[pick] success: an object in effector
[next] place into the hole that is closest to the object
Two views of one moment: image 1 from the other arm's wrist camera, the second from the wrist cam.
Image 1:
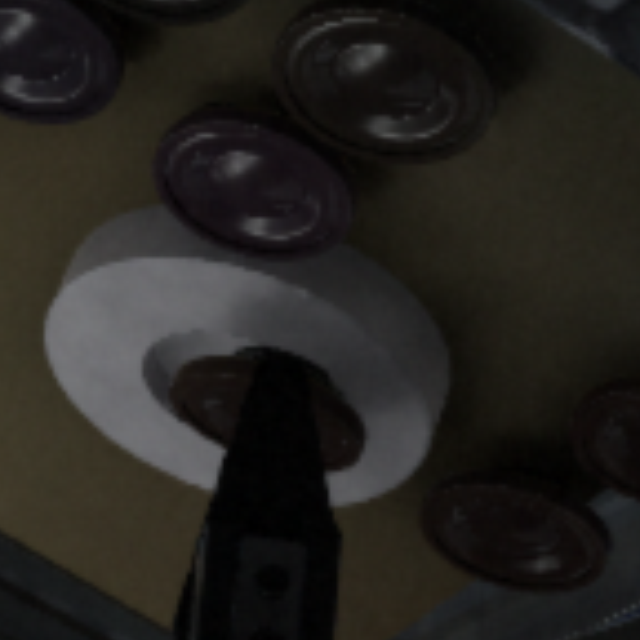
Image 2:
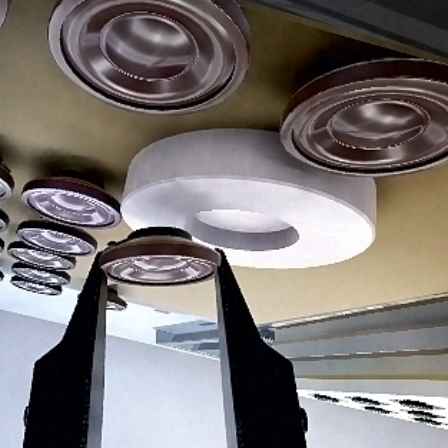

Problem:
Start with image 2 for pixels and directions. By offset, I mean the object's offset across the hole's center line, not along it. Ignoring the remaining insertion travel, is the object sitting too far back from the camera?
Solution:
No.

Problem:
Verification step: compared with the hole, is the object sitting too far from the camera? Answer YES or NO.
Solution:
NO

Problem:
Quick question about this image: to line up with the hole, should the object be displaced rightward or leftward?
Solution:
It should be displaced rightward.

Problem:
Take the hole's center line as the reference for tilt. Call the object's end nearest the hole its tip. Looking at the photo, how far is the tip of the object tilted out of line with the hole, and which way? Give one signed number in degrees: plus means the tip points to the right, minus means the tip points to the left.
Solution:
-10°

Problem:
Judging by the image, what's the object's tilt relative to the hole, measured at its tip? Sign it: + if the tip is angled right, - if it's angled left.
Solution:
-10°

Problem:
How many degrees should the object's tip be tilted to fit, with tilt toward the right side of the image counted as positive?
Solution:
10°
